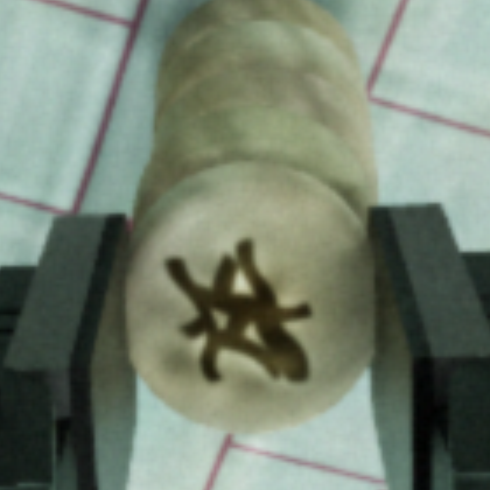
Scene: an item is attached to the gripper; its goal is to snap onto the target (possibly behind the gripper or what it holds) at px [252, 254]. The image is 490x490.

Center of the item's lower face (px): [249, 280]
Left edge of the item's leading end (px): [123, 280]
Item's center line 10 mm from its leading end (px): [250, 314]
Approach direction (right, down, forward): [0.02, -0.47, 0.88]
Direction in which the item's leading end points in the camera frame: [0.01, -0.22, 0.98]
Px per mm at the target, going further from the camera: 8.3
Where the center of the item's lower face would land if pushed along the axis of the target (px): [249, 256]
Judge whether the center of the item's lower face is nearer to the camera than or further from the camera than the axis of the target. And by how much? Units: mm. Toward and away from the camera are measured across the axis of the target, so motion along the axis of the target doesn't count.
0.2 mm further
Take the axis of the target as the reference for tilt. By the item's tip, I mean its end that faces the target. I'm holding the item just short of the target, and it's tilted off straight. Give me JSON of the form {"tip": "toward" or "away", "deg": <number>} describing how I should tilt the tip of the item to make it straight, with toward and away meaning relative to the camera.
{"tip": "toward", "deg": 15}
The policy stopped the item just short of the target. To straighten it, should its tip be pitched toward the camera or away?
Its tip should be pitched toward the camera.
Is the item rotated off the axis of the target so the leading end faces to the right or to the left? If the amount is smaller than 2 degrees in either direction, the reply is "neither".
neither
